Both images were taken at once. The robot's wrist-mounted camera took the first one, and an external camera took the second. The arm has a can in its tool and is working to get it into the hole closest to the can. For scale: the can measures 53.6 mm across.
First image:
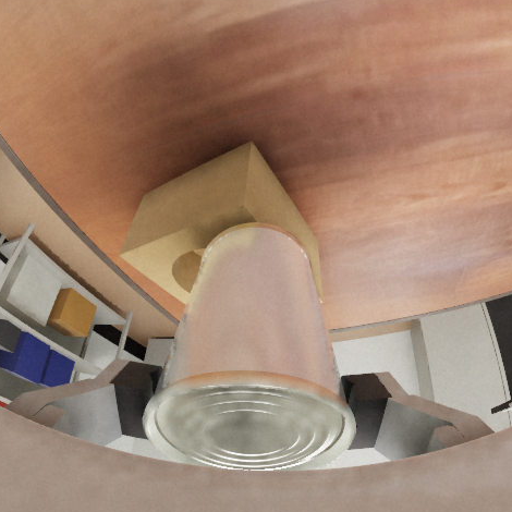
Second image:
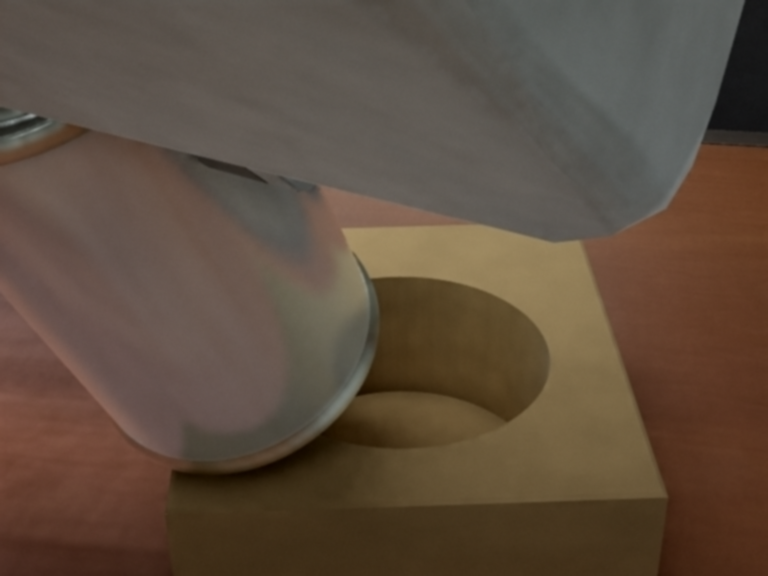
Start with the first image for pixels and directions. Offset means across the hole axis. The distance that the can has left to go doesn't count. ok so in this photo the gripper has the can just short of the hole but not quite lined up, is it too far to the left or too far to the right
too far to the right
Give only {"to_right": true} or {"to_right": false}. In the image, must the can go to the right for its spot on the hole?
{"to_right": false}
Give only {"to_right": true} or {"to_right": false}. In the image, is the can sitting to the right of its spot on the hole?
{"to_right": true}
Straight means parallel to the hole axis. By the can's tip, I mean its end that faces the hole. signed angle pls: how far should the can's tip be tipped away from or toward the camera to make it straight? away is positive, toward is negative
-27°
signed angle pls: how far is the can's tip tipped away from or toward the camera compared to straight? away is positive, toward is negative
+27°
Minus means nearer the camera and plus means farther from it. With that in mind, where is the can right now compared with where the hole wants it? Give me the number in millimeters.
-28 mm
